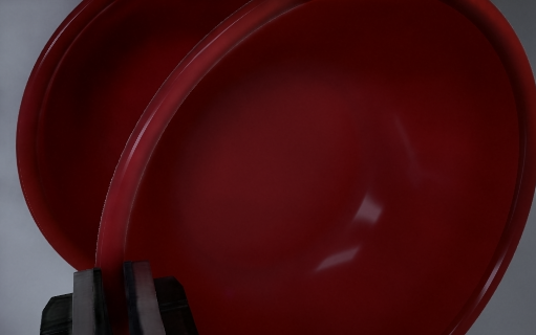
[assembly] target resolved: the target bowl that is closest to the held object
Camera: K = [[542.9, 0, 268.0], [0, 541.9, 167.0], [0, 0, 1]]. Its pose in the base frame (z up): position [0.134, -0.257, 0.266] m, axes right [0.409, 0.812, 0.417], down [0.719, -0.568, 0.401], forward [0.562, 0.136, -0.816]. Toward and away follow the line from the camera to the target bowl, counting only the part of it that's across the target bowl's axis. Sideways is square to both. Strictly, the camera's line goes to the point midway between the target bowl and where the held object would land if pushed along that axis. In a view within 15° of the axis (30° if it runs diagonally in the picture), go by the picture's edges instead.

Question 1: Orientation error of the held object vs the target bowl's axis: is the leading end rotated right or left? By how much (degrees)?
Left, 4.8°

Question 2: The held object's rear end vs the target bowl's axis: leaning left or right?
Right

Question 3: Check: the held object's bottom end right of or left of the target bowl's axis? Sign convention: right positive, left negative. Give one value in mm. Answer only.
8.7

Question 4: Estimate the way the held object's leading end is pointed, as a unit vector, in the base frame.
[0.03, -0.08, -1.00]

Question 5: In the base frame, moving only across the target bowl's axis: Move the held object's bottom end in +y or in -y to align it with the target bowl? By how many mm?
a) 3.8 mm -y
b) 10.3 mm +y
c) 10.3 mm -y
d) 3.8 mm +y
c

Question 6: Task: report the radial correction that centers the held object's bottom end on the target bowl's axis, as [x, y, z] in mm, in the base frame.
[-6.9, -10.3, 0.0]

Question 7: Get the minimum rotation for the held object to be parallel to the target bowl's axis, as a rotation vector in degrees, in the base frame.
[5, 2, 0]

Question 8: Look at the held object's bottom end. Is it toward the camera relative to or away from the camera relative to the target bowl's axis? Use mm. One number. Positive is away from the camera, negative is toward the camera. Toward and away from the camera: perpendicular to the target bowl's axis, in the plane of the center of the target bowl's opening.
8.8

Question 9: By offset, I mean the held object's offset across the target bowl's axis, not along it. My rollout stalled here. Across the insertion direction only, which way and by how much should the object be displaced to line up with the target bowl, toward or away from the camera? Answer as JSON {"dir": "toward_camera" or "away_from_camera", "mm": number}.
{"dir": "toward_camera", "mm": 8.8}

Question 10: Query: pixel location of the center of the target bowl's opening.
(221, 147)

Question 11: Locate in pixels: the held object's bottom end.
(276, 173)

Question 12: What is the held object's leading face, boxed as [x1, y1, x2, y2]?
[165, 59, 367, 275]

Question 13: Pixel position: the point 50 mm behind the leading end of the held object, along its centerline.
(348, 225)

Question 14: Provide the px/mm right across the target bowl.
2.3

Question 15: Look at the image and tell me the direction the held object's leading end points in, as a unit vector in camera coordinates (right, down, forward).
[-0.47, -0.33, 0.82]

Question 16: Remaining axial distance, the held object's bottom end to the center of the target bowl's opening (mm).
30.2 mm

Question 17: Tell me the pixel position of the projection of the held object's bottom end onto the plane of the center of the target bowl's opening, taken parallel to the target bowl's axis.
(247, 146)

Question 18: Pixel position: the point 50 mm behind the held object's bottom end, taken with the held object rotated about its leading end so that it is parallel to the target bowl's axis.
(341, 236)
